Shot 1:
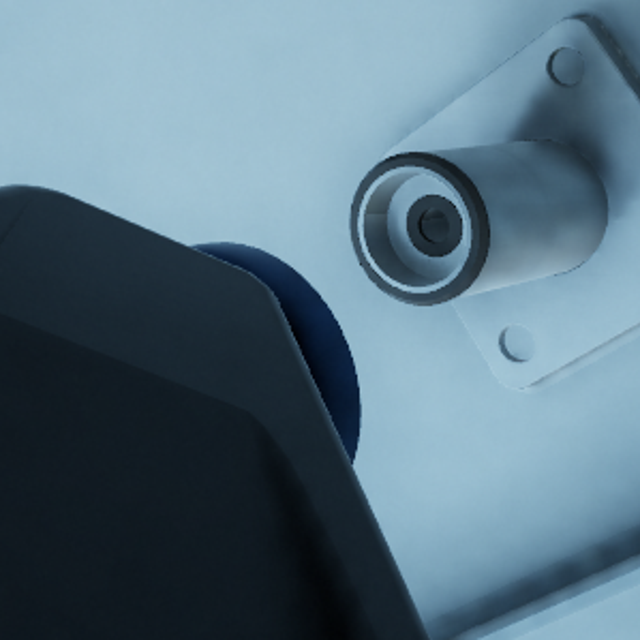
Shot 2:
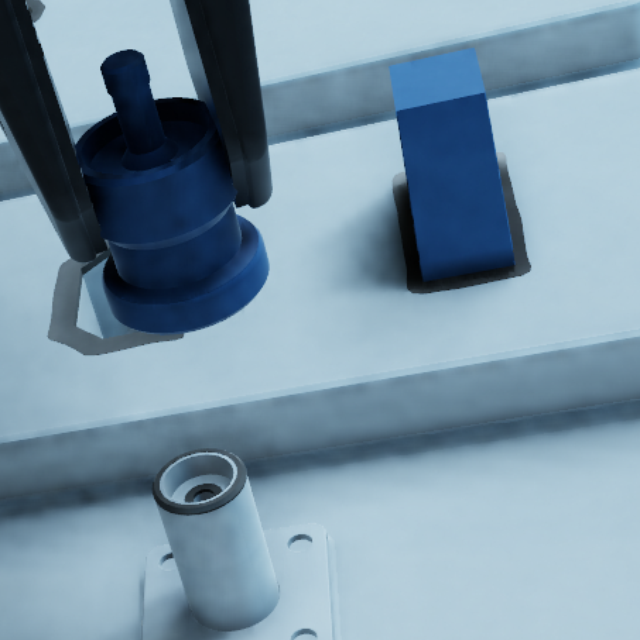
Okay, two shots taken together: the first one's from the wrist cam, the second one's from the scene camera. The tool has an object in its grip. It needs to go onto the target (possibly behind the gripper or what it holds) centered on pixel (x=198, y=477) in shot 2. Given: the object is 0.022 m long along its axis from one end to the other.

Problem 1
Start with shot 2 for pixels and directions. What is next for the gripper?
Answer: Shift the object 4 mm to the left and 4 mm nearer to the camera. Then slide it straight on.
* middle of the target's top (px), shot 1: [412, 229]
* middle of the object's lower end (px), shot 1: [238, 388]
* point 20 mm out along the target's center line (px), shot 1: [178, 270]
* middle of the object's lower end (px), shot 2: [189, 287]
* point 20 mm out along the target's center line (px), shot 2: [142, 293]
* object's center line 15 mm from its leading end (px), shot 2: [143, 133]
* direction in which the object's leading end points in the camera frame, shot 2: [0.31, 0.75, 0.58]
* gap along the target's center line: 16 mm
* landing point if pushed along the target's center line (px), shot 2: [231, 435]
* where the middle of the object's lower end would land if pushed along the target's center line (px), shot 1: [421, 337]
